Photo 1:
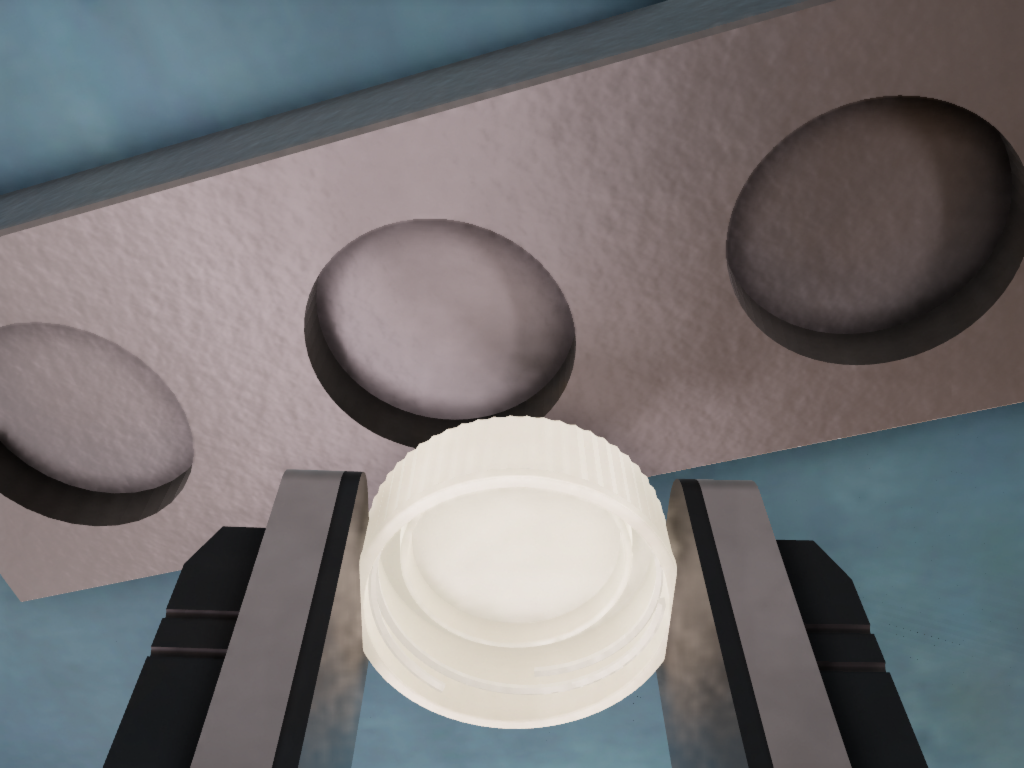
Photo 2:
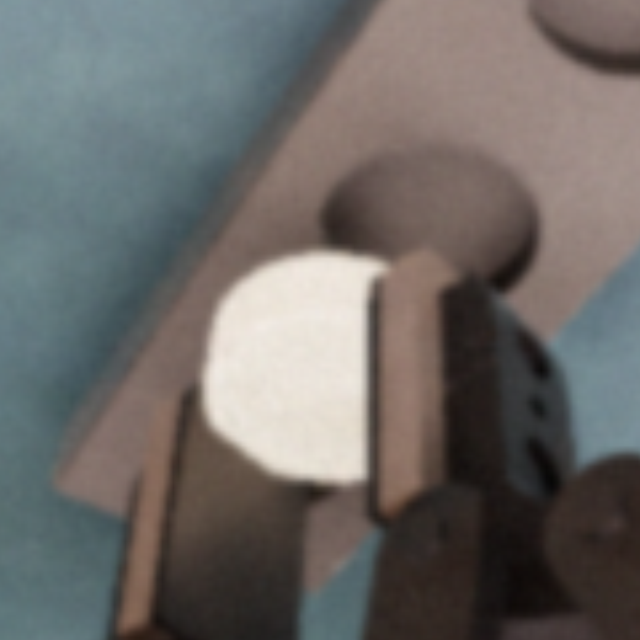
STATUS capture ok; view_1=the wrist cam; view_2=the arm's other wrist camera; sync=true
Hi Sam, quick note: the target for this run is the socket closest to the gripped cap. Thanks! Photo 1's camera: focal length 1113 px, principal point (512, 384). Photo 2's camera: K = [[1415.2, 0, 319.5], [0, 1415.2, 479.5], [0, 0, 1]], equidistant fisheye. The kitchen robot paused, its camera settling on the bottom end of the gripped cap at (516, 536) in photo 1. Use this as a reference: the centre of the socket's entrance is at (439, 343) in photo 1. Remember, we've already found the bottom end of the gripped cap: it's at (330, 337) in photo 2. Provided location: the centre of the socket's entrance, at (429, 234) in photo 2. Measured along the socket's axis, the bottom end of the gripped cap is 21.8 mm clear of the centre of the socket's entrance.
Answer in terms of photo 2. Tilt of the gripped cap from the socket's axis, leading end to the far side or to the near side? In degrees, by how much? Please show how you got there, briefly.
Leading end at (330, 337)
10 mm back along its center line: (328, 396)
If it were straight, that would be at (329, 391)
The difference has a component of 5.4 px to the far side
At about 6.29 px/mm, that's 5.4 / 6.29 = 0.9 mm
Its back end leans asin(0.9 / 10) = 5° that way, so its leading end points to the near side
=> near side, 5°

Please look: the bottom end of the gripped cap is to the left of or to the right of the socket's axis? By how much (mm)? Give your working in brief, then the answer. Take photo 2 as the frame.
Leading end at (330, 337), socket at (429, 234)
Gap along the axis ≈ 21.8 mm
Pushed straight in, it lands at (333, 234)
Its miss has a component of 95.5 px left
Scale that way ≈ 7.41 px/mm
Offset = 95.5 / 7.41 = 12.9 mm
=> left, 12.9 mm
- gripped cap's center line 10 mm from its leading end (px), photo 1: (516, 605)
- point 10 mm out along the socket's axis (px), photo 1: (428, 394)
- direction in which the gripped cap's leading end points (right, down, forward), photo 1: [0.00, -0.51, 0.86]
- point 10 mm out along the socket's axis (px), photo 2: (432, 279)
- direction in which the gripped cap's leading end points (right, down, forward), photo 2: [0.03, -0.77, 0.64]
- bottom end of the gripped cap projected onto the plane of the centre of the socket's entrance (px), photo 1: (527, 408)
